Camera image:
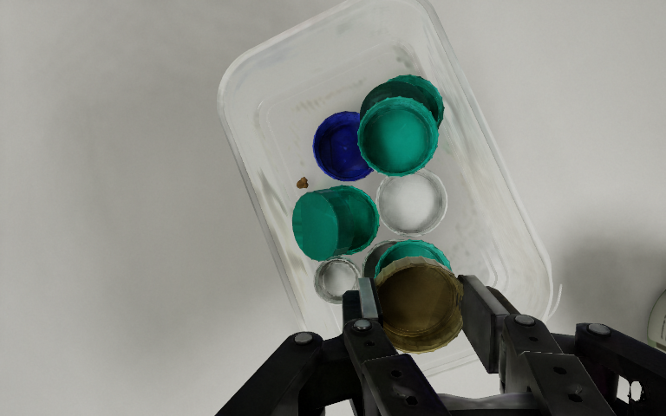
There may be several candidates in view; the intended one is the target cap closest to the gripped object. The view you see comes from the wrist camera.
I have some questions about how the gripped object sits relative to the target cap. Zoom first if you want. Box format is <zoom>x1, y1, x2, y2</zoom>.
<zoom>300, 180, 500, 380</zoom>
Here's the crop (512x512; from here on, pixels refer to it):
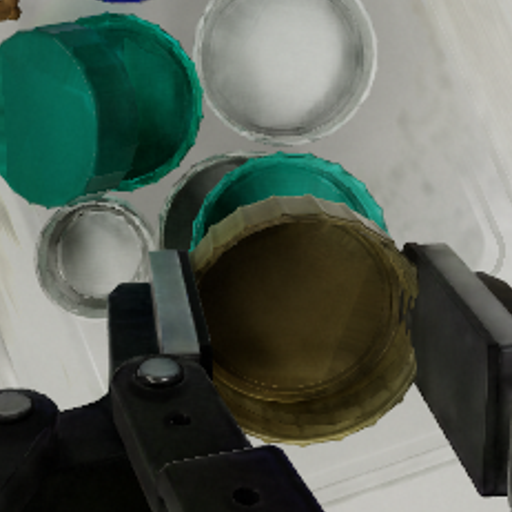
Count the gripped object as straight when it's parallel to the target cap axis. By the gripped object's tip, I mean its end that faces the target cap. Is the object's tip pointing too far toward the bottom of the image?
No
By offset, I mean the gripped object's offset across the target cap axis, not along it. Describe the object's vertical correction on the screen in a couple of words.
Move it up
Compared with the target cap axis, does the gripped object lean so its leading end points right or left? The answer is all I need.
Left
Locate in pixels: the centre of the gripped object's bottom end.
(290, 301)
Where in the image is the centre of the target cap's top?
(290, 253)
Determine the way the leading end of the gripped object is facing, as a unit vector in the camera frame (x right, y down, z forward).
[0.02, -0.21, 0.98]
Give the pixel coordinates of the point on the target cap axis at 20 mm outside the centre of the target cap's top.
(298, 270)
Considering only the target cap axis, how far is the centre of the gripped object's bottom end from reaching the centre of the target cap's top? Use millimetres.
Can't tell exactly from nearly end-on: roughly 19 to 40 mm. A look from the side would settle it.
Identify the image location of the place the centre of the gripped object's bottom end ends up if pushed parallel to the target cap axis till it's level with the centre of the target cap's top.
(278, 269)
